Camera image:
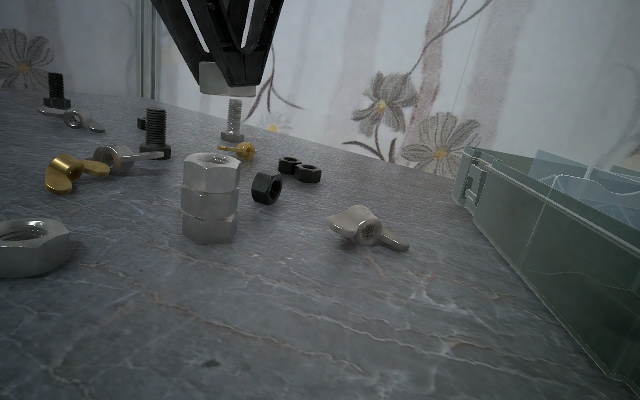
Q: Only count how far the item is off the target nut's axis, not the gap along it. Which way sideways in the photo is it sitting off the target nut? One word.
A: right

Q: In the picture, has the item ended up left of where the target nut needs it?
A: No

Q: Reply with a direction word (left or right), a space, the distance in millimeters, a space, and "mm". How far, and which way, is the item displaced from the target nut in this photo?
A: right 4 mm

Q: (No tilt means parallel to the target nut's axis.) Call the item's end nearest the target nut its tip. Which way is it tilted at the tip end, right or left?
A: right

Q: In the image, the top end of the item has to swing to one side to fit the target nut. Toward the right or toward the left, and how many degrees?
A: Toward the right, 5°

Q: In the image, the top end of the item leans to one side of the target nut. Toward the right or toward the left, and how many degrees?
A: Toward the left, 5°
